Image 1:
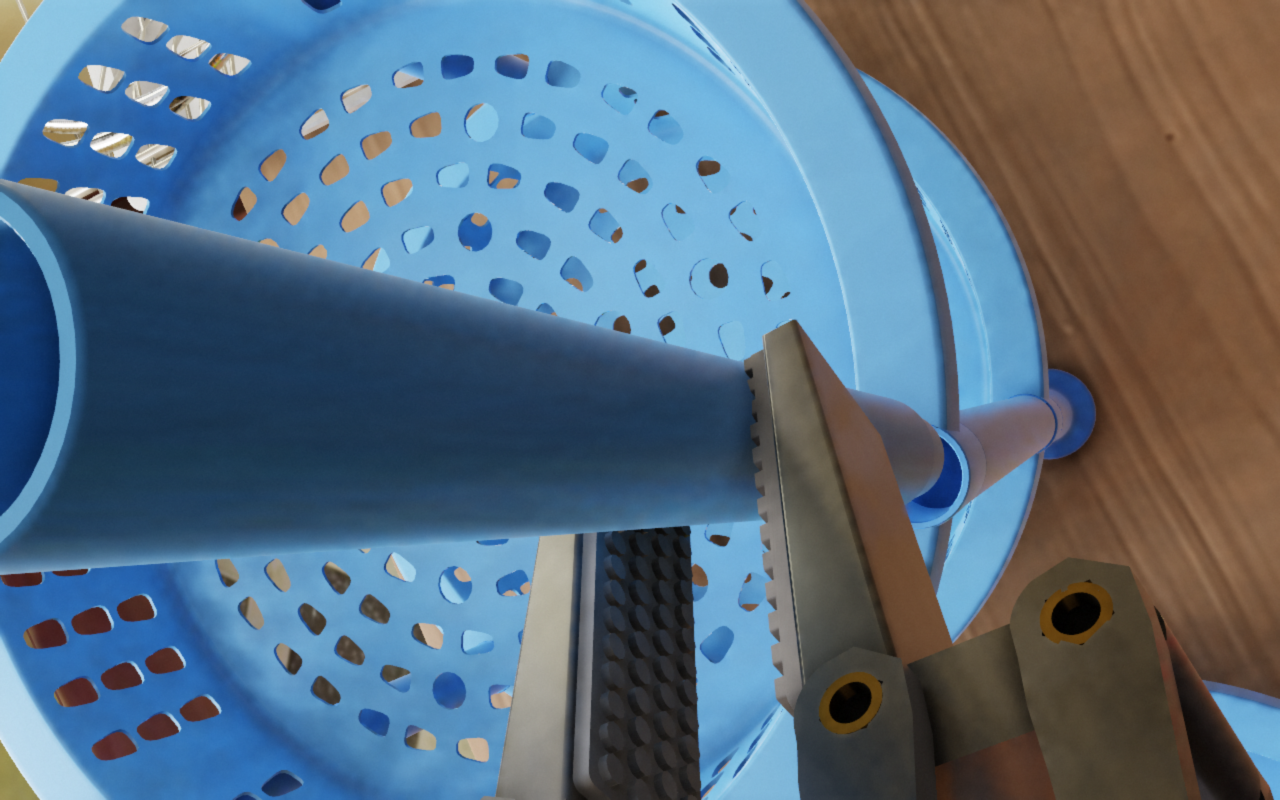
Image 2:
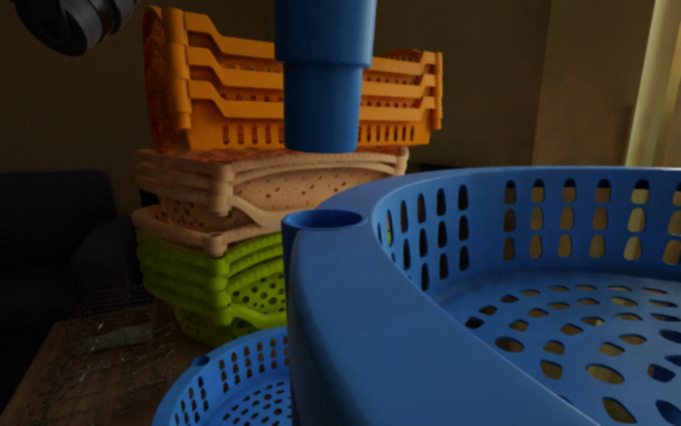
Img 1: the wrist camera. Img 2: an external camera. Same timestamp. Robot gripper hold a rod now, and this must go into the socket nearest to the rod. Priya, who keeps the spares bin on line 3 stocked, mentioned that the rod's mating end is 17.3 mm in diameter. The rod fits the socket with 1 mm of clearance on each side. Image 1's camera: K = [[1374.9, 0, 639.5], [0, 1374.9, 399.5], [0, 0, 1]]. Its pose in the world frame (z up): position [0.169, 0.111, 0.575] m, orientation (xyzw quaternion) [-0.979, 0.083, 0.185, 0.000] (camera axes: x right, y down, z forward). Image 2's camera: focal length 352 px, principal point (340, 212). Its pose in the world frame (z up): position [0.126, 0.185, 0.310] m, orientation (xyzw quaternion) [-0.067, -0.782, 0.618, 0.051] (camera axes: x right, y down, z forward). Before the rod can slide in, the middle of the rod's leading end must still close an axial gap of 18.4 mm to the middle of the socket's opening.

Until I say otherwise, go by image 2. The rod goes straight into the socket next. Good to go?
No. Tilt the rod's tail end 3 deg left and 5 deg away from the camera, pivoting on its leading end. Shift the rod 0.8 mm right and 5.2 mm away from the camera. Then slide it straight in.
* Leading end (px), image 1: (901, 456)
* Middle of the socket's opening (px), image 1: (914, 475)
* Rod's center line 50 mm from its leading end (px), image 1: (827, 450)
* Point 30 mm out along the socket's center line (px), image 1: (886, 488)
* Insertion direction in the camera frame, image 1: [0.36, -0.03, 0.93]
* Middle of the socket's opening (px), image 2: (324, 217)
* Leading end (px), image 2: (320, 148)
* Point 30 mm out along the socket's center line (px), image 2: (323, 98)
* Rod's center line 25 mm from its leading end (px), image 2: (324, 30)
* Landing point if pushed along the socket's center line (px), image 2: (321, 223)
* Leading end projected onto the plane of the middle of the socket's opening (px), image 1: (917, 450)
